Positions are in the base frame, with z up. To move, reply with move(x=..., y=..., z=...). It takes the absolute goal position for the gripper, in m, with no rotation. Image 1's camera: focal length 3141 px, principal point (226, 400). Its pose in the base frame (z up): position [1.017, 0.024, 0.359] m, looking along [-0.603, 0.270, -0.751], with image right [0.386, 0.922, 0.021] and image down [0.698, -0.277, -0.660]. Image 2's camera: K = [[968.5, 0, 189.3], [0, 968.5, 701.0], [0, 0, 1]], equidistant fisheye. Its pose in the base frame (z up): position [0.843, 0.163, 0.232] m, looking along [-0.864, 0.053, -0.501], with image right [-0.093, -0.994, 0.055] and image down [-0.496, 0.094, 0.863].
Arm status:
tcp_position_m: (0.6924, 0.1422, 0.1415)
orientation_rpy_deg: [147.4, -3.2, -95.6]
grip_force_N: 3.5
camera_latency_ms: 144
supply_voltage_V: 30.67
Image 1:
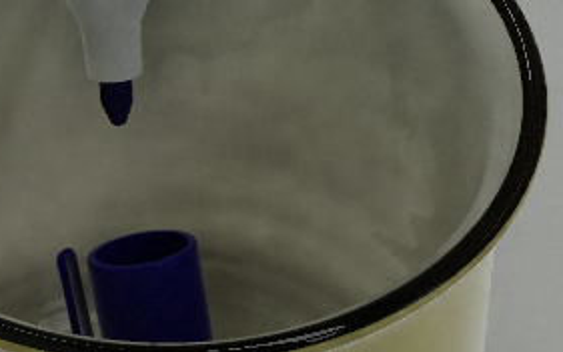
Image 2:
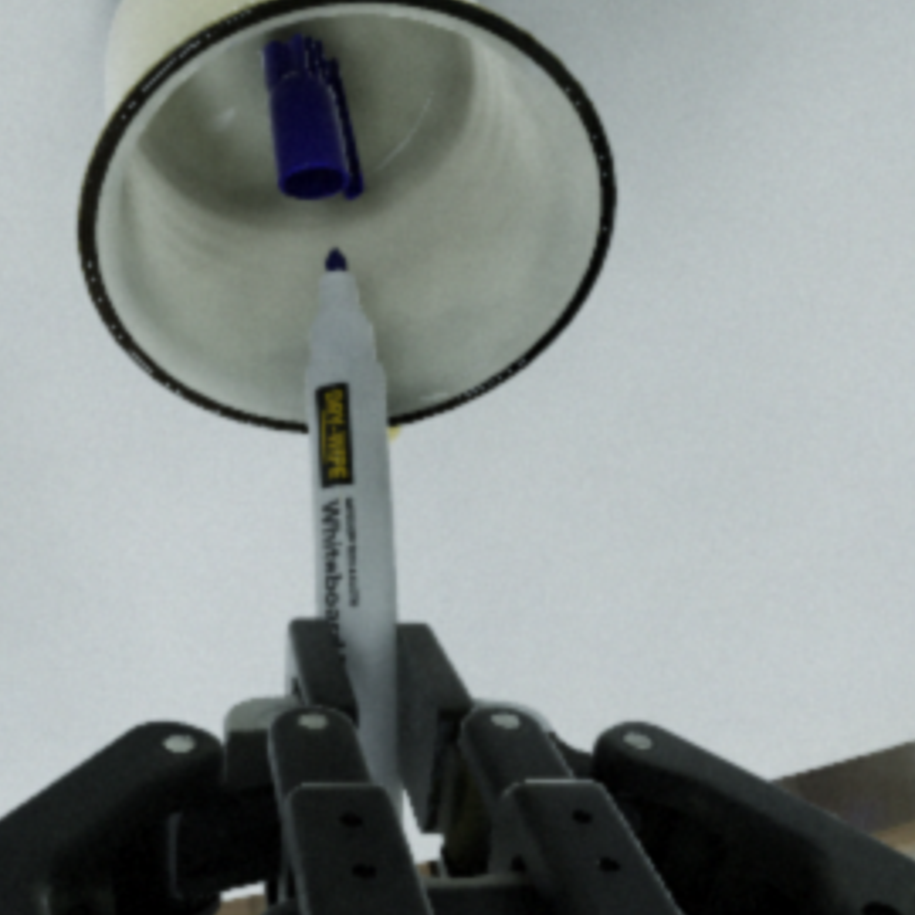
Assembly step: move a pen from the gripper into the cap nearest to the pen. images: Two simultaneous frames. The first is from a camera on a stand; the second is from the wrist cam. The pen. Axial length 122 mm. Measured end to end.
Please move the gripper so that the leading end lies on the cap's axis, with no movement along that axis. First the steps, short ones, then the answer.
Now at (0.6924, 0.1422, 0.1415)
Move by (-0.0044, 0.0015, -0.0025)
x: 0.6924 - 0.0044 = 0.6880
y: 0.1422 + 0.0015 = 0.1437
z: 0.1415 - 0.0025 = 0.1390
Final answer: move(x=0.6880, y=0.1437, z=0.1390)

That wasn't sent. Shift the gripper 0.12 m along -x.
move(x=0.5724, y=0.1422, z=0.1415)
